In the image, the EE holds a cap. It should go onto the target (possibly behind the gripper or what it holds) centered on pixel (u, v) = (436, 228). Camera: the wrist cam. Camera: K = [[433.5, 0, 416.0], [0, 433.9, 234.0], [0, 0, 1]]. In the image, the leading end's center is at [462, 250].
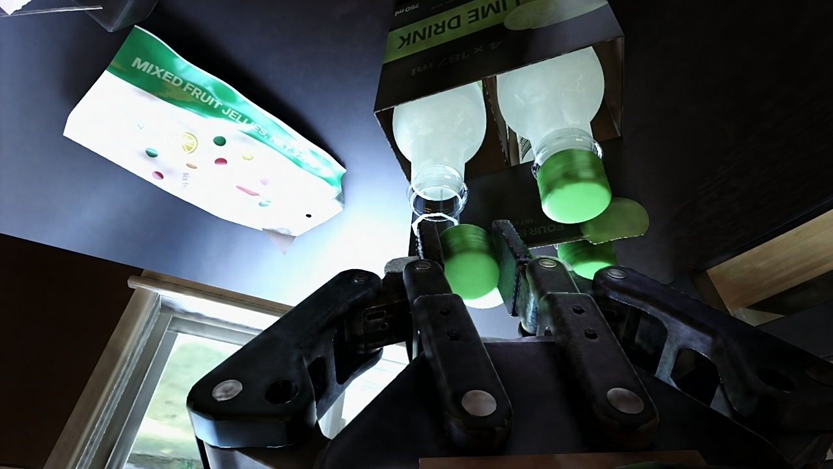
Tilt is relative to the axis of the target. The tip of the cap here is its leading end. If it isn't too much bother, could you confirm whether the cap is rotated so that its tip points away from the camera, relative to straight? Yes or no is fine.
Yes
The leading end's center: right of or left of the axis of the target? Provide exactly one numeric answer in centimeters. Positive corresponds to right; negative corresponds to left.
1.08
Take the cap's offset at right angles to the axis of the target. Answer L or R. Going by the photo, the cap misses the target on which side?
R
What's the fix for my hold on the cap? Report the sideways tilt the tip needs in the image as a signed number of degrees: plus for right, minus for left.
6°
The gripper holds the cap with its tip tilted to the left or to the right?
The tip is tilted to the left.
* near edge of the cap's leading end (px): [461, 222]
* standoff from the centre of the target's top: 1.20 cm
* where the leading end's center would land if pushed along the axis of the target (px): [461, 227]
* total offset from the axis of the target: 1.09 cm
